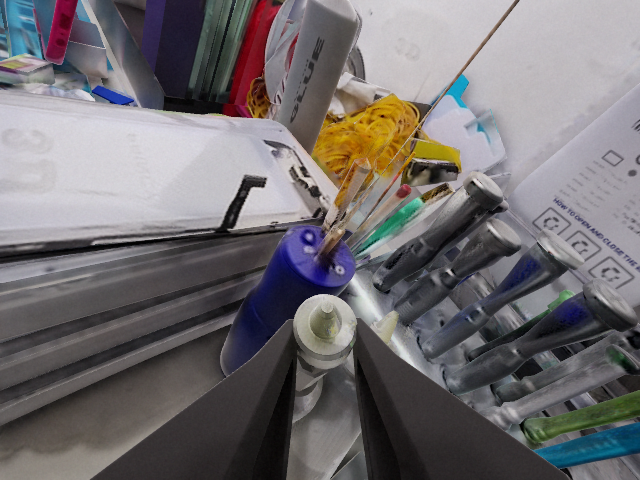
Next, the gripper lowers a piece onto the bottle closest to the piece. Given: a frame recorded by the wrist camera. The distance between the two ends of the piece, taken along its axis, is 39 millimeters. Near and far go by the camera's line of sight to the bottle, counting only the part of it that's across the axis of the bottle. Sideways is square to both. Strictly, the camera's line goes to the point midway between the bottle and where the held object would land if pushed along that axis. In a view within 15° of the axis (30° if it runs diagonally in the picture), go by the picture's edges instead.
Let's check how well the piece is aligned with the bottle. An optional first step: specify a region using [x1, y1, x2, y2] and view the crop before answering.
[220, 240, 430, 450]
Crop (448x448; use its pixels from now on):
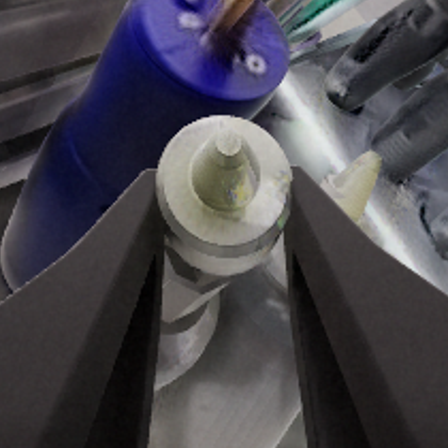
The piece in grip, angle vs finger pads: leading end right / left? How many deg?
left, 1°
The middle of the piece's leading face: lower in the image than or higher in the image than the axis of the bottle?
higher
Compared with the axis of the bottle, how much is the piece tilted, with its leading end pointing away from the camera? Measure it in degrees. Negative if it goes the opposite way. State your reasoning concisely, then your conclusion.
Leading end at [221, 212]
30 mm back along its center line: [222, 160]
If it were straight, that would be at [300, 131]
The difference has a component of 62.6 px towards the camera
At about 4.94 px/mm, that's 62.6 / 4.94 = 12.7 mm
Its tail end leans asin(12.7 / 30) = 25° that way, so its leading end points away from the camera
Answer: 25
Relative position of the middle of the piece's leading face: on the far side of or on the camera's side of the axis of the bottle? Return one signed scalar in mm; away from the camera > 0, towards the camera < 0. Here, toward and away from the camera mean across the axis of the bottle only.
-1.2
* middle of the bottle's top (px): [198, 247]
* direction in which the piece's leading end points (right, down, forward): [0.00, 0.54, 0.84]
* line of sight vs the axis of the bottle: 32°
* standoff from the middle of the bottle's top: 16.0 mm
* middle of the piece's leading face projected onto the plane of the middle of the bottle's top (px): [188, 244]
